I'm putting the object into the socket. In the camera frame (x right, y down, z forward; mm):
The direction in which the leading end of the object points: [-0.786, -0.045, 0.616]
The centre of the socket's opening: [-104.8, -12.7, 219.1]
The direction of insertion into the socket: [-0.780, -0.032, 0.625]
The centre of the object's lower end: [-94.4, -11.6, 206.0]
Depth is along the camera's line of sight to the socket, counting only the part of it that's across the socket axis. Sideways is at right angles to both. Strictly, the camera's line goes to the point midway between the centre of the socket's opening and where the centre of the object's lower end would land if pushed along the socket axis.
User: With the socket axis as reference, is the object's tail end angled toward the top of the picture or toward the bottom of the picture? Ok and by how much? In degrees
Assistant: 1 degree down
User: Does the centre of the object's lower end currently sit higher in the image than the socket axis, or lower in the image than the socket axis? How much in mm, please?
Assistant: 0 mm
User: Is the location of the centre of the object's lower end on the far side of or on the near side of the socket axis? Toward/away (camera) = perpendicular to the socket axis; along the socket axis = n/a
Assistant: Near side
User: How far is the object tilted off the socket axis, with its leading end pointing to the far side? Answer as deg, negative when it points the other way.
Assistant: -1
